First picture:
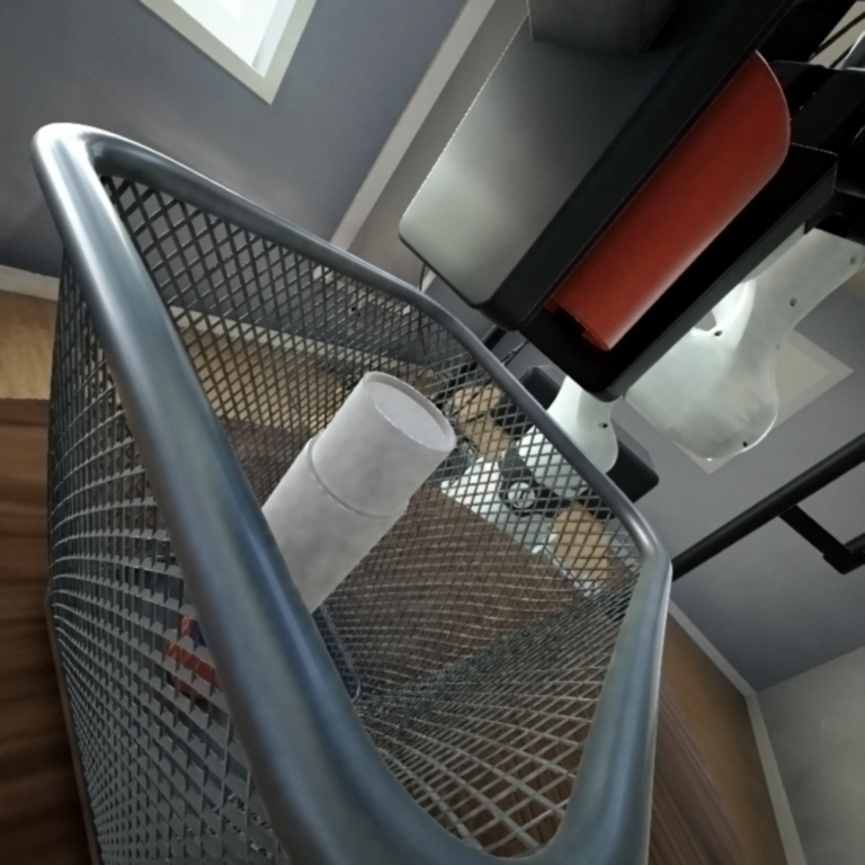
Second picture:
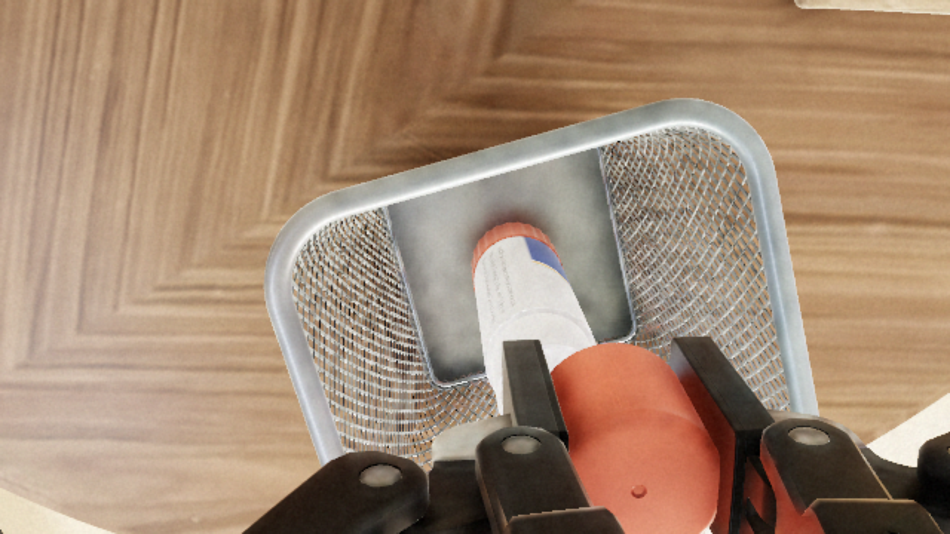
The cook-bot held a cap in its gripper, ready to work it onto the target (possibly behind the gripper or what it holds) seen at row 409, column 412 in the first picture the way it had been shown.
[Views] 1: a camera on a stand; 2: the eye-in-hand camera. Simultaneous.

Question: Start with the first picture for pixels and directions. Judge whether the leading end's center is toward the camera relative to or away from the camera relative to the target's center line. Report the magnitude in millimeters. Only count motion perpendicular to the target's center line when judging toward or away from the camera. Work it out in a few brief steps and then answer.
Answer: The first picture: leading end at (533, 292), target at (412, 409)
The second picture: leading end at (609, 412), target at (551, 395)
Let g be the gap along the axis, d the offset away from the first picture's camera, and s the offset to the right in the first picture
s ≈ 3.3 mm
In the first picture it looks 24.0 mm out along the axis: 0.93 g + 0.36 d - 0.01 s = 24.0
In the second picture it looks 8.9 mm across the axis (right is positive): -0.89 d - 0.46 s = 8.9
Solving: g = 30.4 mm, d = -11.7 mm
=> Toward, 11.7 mm
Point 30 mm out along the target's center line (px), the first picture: (514, 282)
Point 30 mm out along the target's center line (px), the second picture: (571, 465)
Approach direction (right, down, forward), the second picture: [-0.04, -0.28, 0.96]
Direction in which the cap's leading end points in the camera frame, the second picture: [-0.04, -0.31, 0.95]
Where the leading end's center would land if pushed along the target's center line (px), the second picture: (583, 349)
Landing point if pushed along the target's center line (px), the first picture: (410, 439)
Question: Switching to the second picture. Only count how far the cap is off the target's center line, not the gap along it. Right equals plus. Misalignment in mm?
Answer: 9.4 mm
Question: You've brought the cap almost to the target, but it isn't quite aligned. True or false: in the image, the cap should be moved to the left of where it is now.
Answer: True
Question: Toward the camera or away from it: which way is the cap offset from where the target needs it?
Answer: Toward
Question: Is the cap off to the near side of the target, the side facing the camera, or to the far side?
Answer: near
